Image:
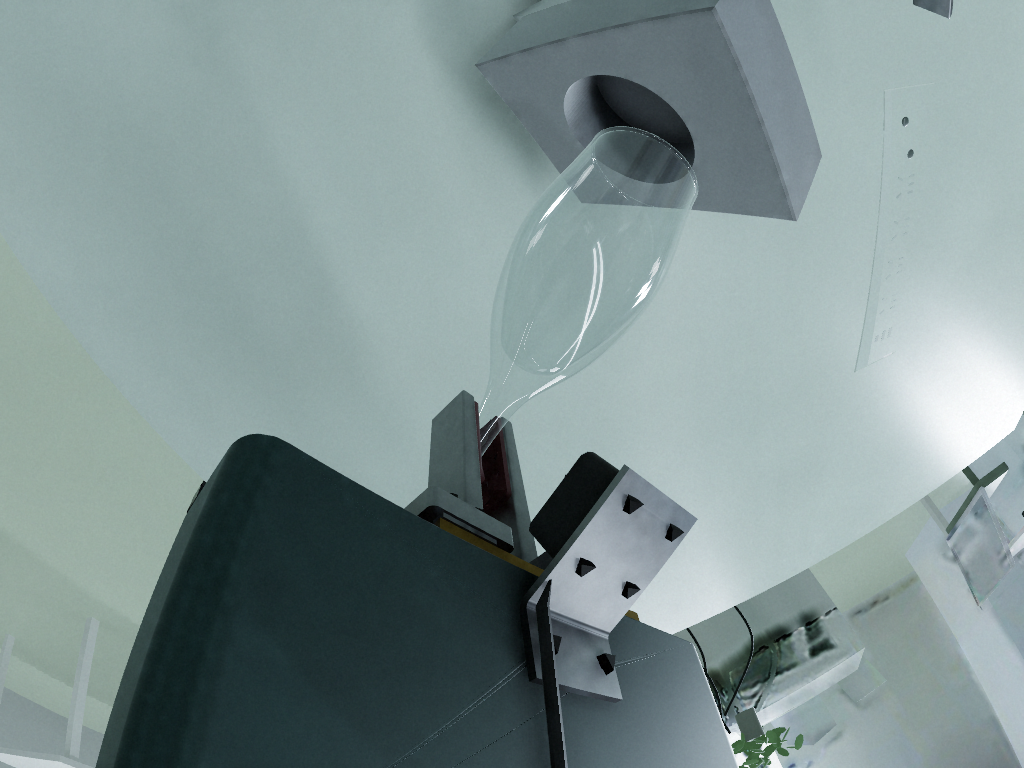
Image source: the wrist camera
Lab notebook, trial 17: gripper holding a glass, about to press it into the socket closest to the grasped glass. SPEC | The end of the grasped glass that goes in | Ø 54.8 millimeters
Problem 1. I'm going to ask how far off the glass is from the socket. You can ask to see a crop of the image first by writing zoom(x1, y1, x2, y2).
zoom(420, 0, 950, 530)
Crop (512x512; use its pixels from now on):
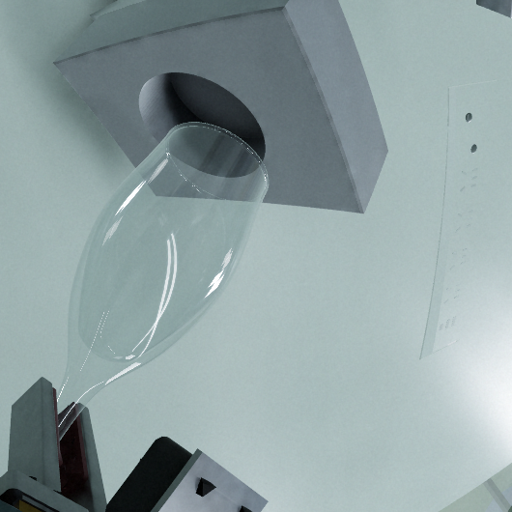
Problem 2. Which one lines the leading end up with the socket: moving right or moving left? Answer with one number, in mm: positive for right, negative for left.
-14.3
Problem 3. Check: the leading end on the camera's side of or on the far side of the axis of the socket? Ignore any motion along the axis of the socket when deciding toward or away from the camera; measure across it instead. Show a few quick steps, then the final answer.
Leading end at [216, 164], socket at [200, 128]
Gap along the axis ≈ 6.4 mm
Pushed straight in, it lands at [222, 154]
Its miss has a component of 9.8 px away from the camera
Scale that way ≈ 1.37 px/mm
Offset = 9.8 / 1.37 = 7.2 mm
Final answer: far side
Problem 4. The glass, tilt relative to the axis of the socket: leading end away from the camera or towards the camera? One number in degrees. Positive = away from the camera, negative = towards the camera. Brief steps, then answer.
Leading end at [216, 164]
50 mm back along its center line: [162, 251]
If it were straight, that would be at [161, 251]
The difference has a component of 0.4 px towards the camera
At about 1.06 px/mm, that's 0.4 / 1.06 = 0.4 mm
Its tail end leans asin(0.4 / 50) = 0° that way
Final answer: 0
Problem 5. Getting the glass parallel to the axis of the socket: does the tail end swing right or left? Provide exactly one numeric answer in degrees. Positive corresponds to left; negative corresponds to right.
0
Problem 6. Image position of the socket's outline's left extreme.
[140, 91]
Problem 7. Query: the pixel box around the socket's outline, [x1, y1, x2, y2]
[138, 72, 265, 177]
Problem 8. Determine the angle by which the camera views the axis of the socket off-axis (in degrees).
52 deg
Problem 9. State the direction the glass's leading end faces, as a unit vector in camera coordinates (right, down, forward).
[0.52, -0.84, 0.16]
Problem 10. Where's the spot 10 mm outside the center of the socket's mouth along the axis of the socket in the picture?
[189, 143]
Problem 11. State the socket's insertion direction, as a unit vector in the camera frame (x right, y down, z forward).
[0.53, -0.83, 0.16]
